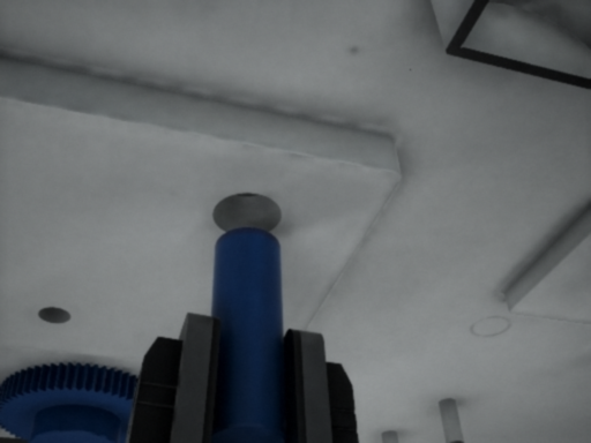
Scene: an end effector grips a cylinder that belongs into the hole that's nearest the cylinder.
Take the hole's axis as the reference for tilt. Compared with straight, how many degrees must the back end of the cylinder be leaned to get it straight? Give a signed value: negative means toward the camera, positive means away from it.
+4°
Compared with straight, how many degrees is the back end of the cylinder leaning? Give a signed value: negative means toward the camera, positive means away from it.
-4°
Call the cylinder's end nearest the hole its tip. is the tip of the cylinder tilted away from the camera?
yes
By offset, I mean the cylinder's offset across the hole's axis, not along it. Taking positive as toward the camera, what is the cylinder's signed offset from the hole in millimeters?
-1.8 mm
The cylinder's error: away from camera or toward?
Away from the camera.
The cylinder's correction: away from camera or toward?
Toward the camera.
